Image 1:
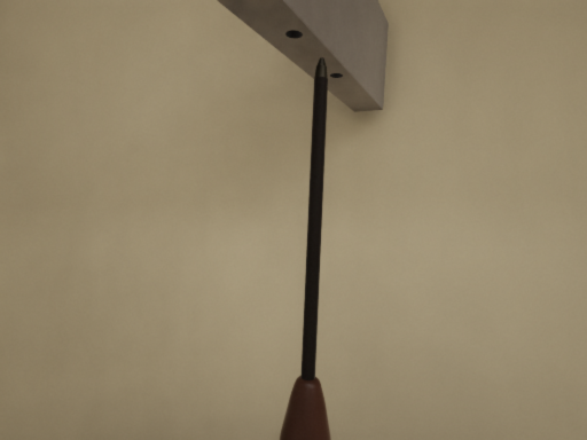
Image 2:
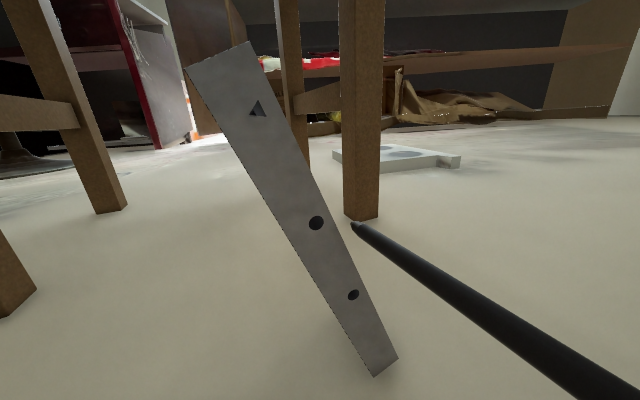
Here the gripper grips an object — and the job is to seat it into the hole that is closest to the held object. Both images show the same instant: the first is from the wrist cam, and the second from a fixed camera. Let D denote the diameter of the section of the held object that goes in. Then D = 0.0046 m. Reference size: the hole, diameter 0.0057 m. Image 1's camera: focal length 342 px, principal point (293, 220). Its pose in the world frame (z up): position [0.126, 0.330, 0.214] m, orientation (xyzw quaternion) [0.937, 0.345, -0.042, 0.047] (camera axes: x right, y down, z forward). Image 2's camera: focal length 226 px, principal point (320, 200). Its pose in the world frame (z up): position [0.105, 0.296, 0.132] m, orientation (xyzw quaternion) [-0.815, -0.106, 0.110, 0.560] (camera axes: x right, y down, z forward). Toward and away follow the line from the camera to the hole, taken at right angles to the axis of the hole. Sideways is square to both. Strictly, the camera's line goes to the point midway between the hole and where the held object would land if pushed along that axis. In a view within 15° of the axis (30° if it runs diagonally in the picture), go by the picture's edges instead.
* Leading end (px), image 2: (351, 223)

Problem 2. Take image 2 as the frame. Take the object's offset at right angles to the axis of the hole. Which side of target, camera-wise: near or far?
Far.
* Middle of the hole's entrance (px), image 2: (316, 223)
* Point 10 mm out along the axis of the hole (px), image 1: (292, 65)
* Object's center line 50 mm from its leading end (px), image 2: (532, 345)
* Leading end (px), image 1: (321, 58)

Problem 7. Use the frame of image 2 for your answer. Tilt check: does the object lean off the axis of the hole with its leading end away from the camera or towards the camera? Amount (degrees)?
Away, 3.4 degrees

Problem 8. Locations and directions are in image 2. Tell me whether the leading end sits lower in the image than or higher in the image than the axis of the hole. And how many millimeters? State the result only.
Higher, 8.6 mm
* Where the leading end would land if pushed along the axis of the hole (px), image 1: (323, 32)
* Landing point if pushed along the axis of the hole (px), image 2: (341, 214)
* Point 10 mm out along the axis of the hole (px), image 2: (326, 235)
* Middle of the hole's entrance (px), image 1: (294, 34)

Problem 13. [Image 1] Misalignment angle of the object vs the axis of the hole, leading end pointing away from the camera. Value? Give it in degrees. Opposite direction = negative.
4.7

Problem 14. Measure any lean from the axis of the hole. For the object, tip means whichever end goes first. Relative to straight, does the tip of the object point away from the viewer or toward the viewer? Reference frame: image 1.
away
